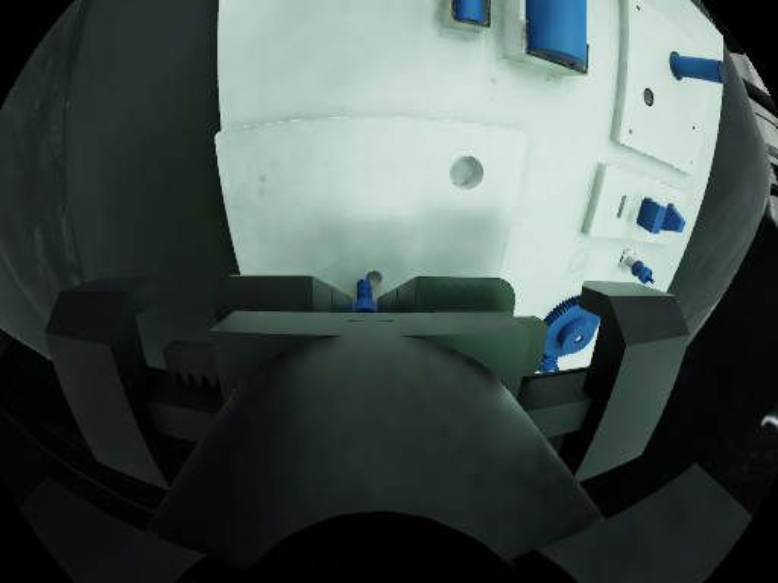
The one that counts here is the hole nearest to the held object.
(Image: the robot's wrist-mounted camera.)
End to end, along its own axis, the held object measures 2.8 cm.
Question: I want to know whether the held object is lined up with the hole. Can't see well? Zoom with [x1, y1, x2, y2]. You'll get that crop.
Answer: [300, 210, 460, 370]
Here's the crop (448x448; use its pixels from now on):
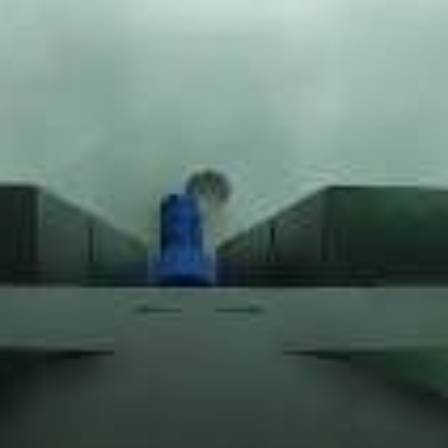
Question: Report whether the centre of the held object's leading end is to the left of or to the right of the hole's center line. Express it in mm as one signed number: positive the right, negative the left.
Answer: -5.8
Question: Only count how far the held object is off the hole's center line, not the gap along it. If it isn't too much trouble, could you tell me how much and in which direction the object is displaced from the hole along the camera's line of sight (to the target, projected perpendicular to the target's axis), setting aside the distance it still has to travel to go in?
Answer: 2.9 mm away from the camera
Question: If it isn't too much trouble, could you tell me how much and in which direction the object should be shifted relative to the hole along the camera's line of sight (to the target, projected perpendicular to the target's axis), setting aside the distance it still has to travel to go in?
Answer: 2.9 mm toward the camera
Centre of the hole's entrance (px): (207, 191)
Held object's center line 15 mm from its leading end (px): (181, 256)
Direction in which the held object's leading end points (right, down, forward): [-0.09, -0.58, 0.81]
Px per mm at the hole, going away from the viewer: 4.3
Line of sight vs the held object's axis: 34 degrees
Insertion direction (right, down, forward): [-0.09, -0.57, 0.82]
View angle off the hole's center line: 32 degrees
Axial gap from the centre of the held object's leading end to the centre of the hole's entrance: 1.5 mm
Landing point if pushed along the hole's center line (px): (179, 205)
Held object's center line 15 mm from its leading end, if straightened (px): (181, 255)
